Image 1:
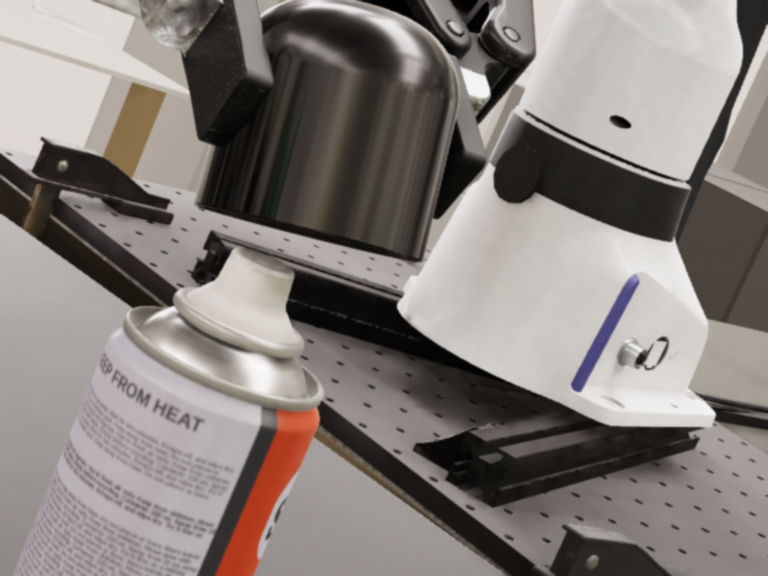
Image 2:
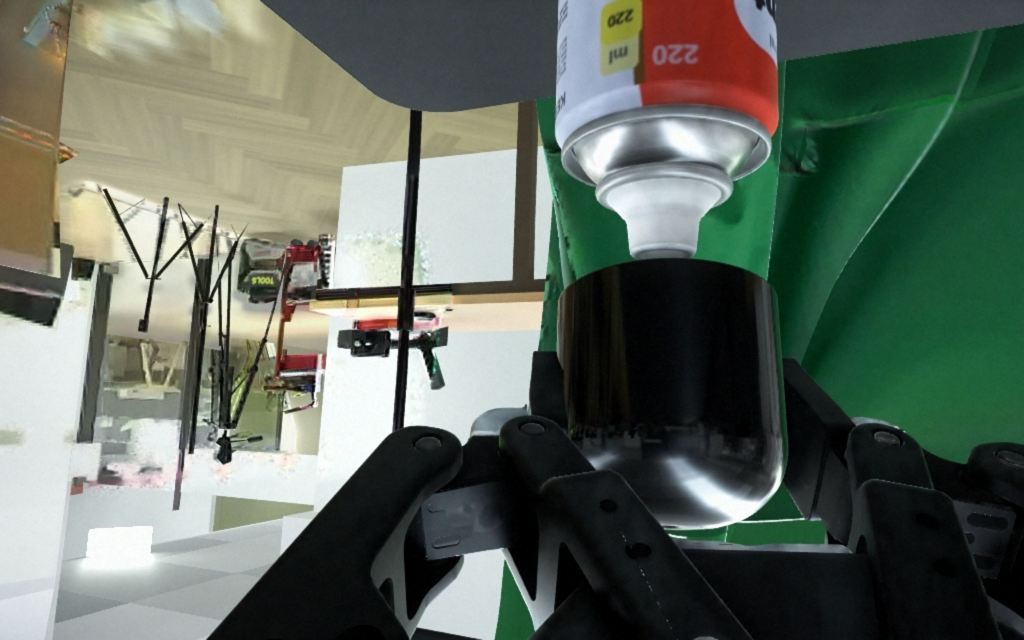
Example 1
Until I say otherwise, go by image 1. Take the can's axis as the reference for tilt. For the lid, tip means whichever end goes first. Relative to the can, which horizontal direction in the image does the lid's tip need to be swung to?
Left

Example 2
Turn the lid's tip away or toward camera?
away

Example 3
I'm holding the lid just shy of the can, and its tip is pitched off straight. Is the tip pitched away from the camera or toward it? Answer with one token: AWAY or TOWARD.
TOWARD

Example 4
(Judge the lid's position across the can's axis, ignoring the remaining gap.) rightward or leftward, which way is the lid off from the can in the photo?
rightward

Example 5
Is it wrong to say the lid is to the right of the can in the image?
No

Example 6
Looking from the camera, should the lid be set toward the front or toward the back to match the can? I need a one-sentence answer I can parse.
It should be set toward the back.

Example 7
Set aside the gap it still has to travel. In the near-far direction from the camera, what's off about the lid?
It's too near the camera.

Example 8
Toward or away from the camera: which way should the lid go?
Away from the camera
